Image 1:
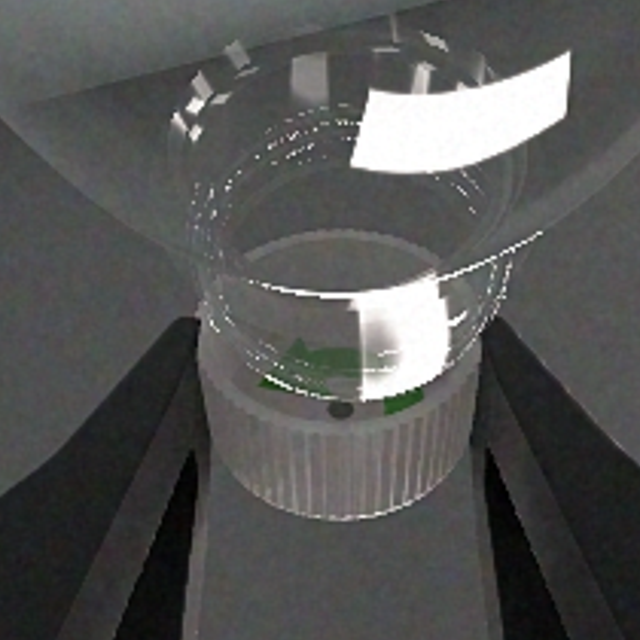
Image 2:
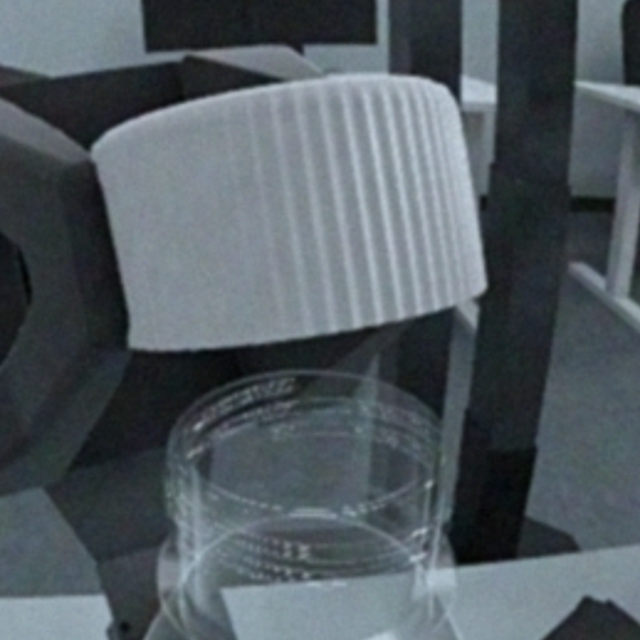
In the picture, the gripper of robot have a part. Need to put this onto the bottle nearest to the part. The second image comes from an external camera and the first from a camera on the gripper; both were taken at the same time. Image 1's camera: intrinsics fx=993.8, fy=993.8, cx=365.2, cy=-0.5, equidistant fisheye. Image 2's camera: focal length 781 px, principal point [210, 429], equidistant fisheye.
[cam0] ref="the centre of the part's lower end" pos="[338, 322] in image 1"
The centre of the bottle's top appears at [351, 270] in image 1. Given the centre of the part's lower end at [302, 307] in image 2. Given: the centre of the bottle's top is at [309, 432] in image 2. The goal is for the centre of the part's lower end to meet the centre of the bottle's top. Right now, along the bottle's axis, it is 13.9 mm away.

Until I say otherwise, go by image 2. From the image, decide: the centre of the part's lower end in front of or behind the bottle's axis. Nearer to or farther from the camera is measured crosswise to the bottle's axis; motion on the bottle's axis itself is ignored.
in front
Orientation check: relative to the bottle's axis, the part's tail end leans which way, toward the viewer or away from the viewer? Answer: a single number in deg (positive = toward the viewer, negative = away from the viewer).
-15
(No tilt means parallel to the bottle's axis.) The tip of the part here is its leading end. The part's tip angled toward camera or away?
toward
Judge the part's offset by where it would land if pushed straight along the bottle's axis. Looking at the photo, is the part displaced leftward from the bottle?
Yes
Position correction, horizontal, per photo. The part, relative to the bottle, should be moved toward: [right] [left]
Right
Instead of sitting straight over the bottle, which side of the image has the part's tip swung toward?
Right
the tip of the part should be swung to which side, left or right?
left
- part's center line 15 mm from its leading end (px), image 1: [340, 408]
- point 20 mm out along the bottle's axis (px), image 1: [354, 358]
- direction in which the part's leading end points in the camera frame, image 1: [0.01, -0.89, -0.46]
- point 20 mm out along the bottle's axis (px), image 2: [309, 232]
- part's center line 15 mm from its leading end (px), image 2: [273, 134]
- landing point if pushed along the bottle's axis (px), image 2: [302, 444]
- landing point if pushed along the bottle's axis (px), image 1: [334, 257]
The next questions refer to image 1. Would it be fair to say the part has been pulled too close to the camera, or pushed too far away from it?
pushed
